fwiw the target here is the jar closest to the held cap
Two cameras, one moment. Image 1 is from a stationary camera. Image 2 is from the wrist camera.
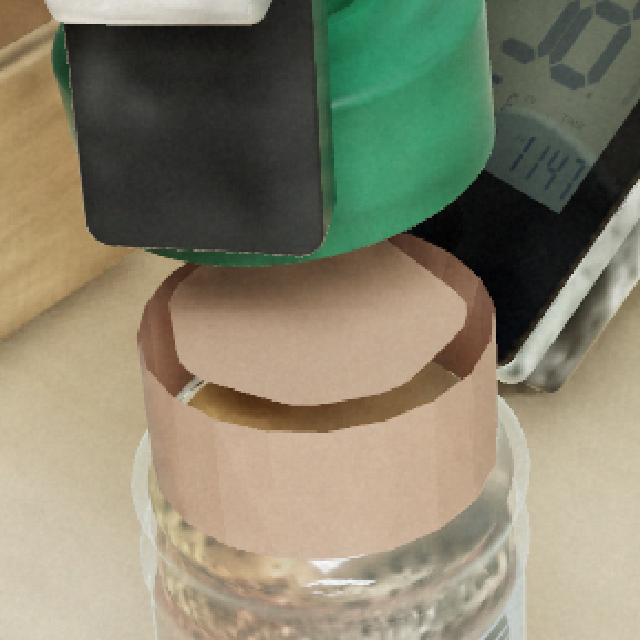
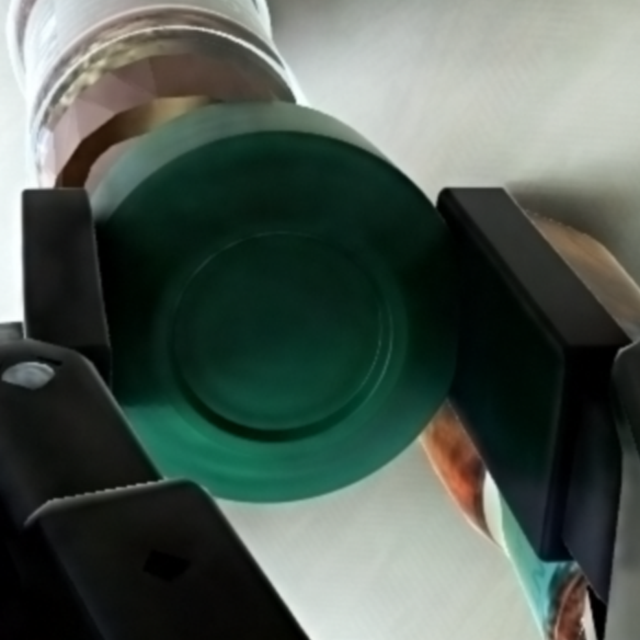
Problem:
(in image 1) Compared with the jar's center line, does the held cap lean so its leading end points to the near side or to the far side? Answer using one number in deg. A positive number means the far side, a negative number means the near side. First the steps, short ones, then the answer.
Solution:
Leading end at (290, 154)
10 mm back along its center line: (274, 65)
If it were straight, that would be at (283, 66)
The difference has a component of 1.7 px to the far side
At about 5.22 px/mm, that's 1.7 / 5.22 = 0.3 mm
Its back end leans asin(0.3 / 10) = 2° that way, so its leading end points to the near side
Answer: -2

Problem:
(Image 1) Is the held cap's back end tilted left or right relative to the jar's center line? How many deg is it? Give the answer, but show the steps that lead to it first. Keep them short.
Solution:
Leading end at (290, 154)
10 mm back along its center line: (274, 65)
If it were straight, that would be at (283, 66)
The difference has a component of 8.9 px left
At about 10.46 px/mm, that's 8.9 / 10.46 = 0.9 mm
Its back end leans asin(0.9 / 10) = 5° that way, so its leading end points right
Answer: left, 5 deg

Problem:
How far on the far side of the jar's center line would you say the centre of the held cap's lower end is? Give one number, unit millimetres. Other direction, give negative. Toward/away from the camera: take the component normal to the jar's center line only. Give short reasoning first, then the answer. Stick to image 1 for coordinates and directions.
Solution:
Image 1: leading end at (290, 154), jar at (312, 311)
Image 2: leading end at (248, 268), jar at (185, 231)
Let g be the gap along the axis, d the offset away from image 1's camera, and s the offset to the right in image 1
s ≈ -1.0 mm
In image 1 it looks 15.5 mm out along the axis: 0.81 g + 0.58 d = 15.5
In image 2 it looks 5.9 mm across the axis (right is positive): 1.0 d - 0.04 s = 5.9
Solving: g = 14.9 mm, d = 5.9 mm
Answer: 5.9
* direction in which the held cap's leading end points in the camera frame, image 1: [0.16, 0.83, 0.54]
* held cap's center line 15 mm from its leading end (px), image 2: (272, 321)
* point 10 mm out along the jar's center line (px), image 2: (195, 267)
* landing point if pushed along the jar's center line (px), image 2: (230, 214)
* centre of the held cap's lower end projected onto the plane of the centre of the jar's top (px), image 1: (299, 278)
